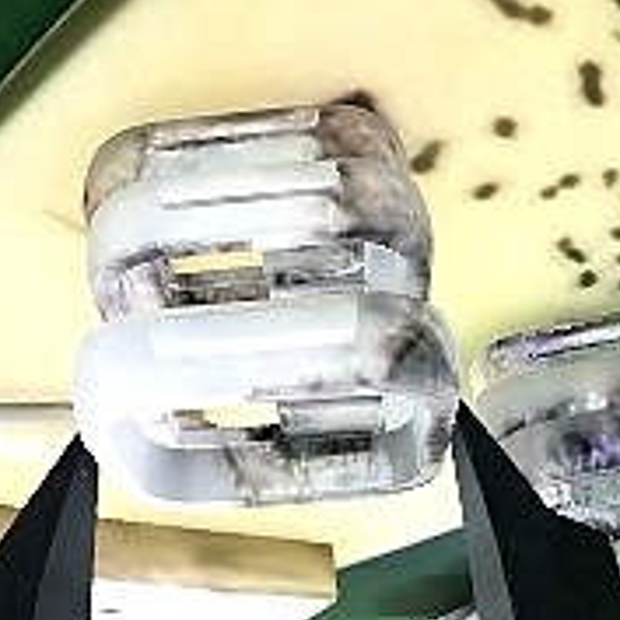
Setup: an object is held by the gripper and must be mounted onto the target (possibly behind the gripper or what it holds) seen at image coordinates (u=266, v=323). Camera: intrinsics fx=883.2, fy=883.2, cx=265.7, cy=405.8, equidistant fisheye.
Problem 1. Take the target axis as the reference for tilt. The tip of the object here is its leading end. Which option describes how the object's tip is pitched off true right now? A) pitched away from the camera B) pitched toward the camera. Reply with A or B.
B
